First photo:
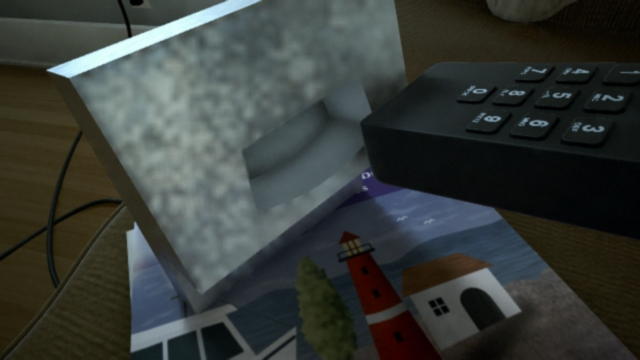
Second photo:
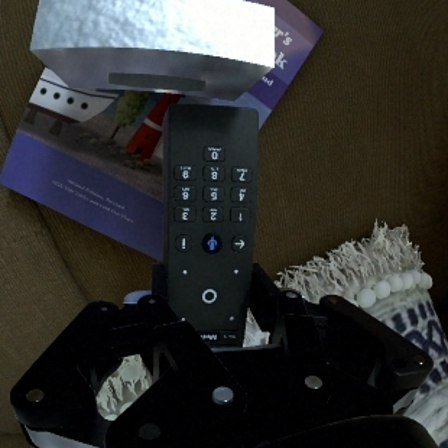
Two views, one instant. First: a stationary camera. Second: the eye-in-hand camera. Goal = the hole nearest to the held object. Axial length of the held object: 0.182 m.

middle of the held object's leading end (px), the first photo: (404, 122)
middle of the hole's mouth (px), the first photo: (316, 145)
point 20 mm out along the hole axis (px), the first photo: (366, 160)
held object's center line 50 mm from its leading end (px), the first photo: (589, 142)
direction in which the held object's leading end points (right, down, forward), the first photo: [-0.70, -0.19, 0.69]
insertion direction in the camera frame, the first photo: [-0.64, -0.25, 0.73]
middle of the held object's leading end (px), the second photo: (210, 108)
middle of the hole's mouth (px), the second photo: (156, 82)
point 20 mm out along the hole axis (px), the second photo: (152, 121)
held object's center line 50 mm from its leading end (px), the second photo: (210, 206)
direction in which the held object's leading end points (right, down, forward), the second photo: [0.00, -0.97, -0.24]
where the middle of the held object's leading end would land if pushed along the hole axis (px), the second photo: (211, 91)
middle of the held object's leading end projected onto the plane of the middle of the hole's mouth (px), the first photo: (382, 118)

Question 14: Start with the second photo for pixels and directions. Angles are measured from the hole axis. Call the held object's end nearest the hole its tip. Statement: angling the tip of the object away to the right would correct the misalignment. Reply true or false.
true

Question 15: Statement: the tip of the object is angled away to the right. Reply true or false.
false

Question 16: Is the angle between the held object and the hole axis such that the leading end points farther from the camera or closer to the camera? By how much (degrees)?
farther, 0.3°

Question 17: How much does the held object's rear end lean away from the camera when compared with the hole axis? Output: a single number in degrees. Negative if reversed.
-0.3

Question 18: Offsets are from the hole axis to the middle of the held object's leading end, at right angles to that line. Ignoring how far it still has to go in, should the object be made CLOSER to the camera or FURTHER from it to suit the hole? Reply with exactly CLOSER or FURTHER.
CLOSER

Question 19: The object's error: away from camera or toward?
Away from the camera.

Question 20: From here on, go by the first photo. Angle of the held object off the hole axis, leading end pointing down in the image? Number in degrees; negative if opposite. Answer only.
3.6

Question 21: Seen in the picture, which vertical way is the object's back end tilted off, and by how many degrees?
Up, 3.6°

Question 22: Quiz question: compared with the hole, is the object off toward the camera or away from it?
Away from it
